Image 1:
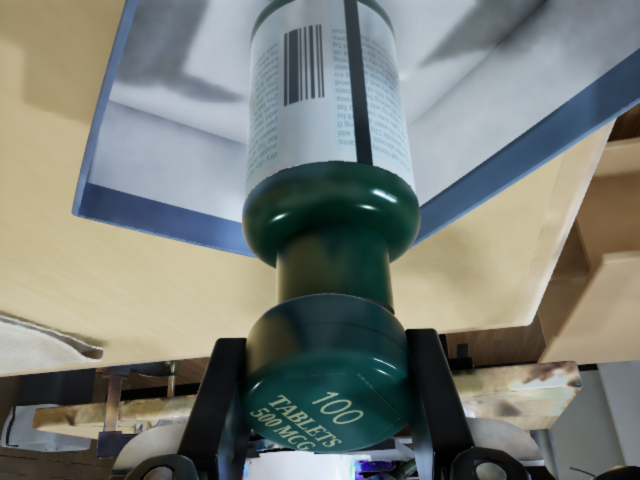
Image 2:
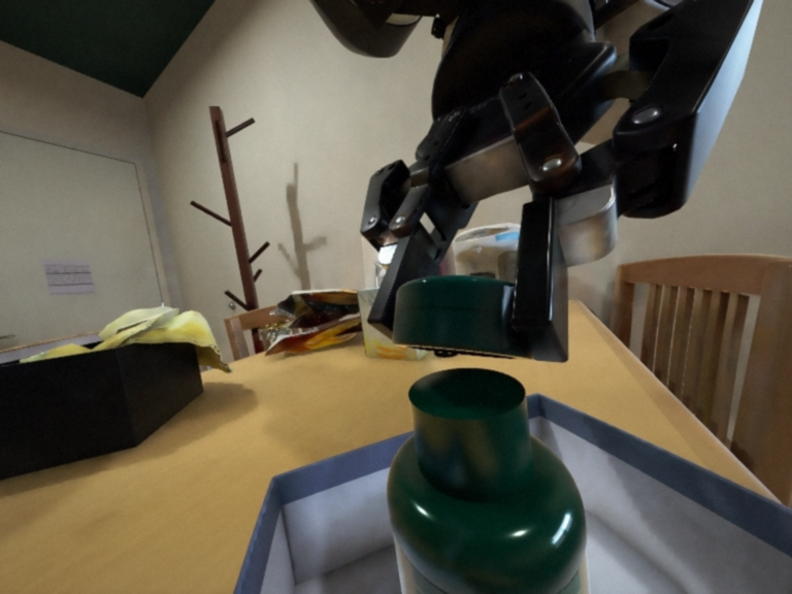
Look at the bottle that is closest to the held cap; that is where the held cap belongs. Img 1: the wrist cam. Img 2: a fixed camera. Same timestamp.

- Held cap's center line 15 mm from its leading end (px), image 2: (461,302)
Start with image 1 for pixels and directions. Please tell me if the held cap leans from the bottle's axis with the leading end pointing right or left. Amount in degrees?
Right, 0.4°
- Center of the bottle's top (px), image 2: (463,388)
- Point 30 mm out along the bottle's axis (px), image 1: (340,440)
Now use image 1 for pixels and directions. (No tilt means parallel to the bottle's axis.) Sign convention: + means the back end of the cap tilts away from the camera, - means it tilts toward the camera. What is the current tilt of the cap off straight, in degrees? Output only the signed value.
-21.8
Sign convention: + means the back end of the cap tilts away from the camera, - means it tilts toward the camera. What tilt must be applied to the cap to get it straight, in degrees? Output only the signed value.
+21.8
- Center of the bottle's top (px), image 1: (335,317)
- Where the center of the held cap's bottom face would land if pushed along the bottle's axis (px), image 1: (325,313)
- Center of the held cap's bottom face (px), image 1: (326,347)
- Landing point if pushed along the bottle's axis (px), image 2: (461,381)
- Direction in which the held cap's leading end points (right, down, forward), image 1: [-0.01, -0.64, 0.76]
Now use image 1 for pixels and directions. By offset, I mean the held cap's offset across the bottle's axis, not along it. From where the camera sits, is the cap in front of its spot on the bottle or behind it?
in front
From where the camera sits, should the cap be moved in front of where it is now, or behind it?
behind
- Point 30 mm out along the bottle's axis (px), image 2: (450,281)
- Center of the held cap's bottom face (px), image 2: (458,352)
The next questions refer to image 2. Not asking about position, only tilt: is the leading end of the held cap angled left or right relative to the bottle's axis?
Left
